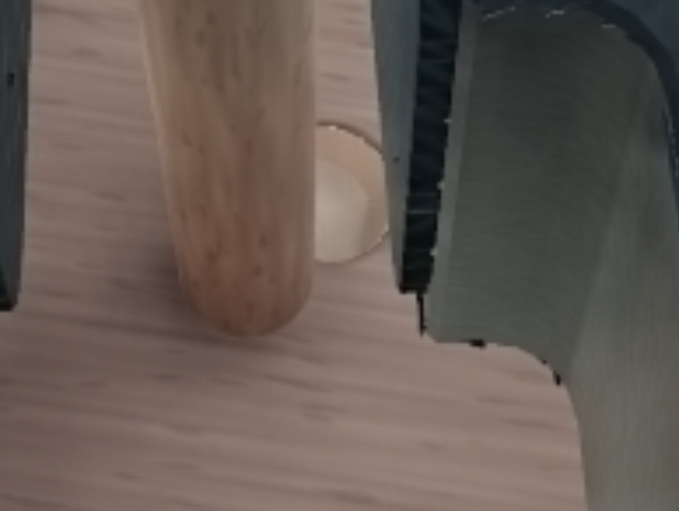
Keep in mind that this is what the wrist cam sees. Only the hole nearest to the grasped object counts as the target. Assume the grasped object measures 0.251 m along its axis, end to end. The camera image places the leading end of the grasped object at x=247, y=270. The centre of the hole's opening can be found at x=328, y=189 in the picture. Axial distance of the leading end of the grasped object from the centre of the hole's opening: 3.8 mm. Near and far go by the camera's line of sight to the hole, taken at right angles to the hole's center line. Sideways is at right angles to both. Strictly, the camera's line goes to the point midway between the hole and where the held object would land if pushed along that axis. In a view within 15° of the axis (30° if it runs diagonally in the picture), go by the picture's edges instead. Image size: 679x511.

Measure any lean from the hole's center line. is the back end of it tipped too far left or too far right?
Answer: left
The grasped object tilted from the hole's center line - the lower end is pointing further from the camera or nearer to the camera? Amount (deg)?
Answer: 6° further
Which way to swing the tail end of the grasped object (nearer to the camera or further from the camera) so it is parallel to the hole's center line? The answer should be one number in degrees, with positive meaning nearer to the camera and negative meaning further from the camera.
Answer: -6
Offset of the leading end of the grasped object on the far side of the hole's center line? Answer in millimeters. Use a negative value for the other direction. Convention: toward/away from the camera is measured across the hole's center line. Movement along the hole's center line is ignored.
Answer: -11
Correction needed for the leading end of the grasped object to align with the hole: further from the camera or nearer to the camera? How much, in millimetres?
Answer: 11 mm further
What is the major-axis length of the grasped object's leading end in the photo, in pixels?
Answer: 138
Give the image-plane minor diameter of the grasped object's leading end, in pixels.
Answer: 135
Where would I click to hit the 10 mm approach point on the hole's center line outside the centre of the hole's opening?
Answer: x=347, y=153
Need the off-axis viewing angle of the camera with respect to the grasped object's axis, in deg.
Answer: 15
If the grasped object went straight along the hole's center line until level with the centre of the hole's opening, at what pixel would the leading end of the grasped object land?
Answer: x=241, y=282
